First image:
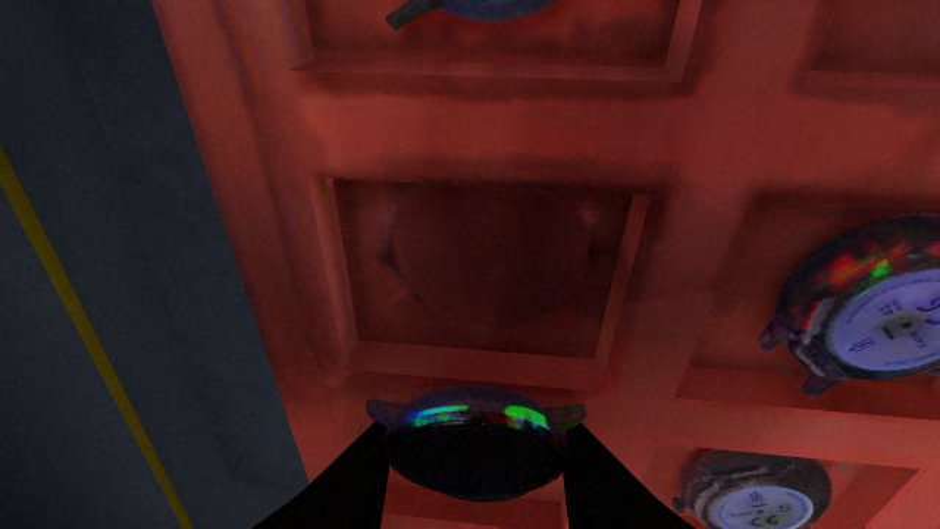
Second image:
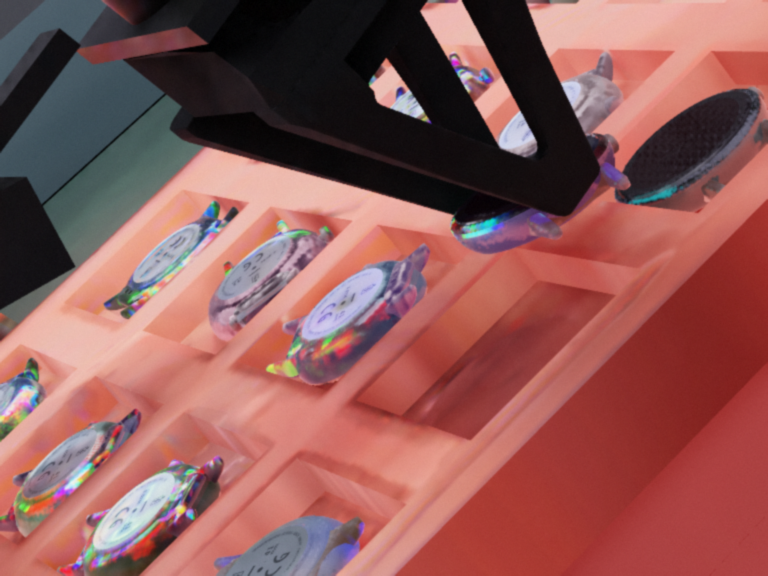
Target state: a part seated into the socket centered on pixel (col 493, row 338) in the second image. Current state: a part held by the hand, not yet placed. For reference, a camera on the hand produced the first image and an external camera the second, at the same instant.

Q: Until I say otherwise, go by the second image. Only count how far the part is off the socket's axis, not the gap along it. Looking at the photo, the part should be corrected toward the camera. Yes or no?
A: Yes
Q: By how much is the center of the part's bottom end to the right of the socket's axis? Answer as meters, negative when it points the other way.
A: +0.0280
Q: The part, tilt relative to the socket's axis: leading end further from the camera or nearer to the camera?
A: Nearer
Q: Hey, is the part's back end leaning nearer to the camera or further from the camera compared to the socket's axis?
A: Further
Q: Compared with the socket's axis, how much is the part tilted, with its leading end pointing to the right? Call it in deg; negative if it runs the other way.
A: -8
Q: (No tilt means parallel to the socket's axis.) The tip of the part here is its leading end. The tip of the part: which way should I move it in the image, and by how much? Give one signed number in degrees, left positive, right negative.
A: -8°
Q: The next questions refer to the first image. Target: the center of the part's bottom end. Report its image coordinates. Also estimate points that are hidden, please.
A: (476,421)
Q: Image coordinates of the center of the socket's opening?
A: (470,296)
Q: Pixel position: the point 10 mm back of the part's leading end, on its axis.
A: (474,461)
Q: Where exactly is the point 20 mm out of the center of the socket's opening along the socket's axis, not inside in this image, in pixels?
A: (459,359)
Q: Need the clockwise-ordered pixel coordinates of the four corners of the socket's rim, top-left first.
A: (305,174), (651,193), (601,393), (344,368)
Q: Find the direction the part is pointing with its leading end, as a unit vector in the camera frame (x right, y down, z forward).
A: [0.05, -0.69, 0.73]
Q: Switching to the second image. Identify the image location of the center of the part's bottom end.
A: (548,216)
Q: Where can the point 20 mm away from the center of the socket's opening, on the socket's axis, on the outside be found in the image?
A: (442,276)
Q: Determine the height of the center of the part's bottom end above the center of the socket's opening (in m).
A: 0.0108 m
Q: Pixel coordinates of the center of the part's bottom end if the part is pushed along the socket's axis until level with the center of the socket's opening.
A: (574,249)
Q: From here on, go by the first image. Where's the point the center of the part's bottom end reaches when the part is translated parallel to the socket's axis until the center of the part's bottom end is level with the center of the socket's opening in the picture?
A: (480,387)
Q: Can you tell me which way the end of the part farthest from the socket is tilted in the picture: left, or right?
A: Right
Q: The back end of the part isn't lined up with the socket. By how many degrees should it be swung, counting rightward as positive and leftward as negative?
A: -4°
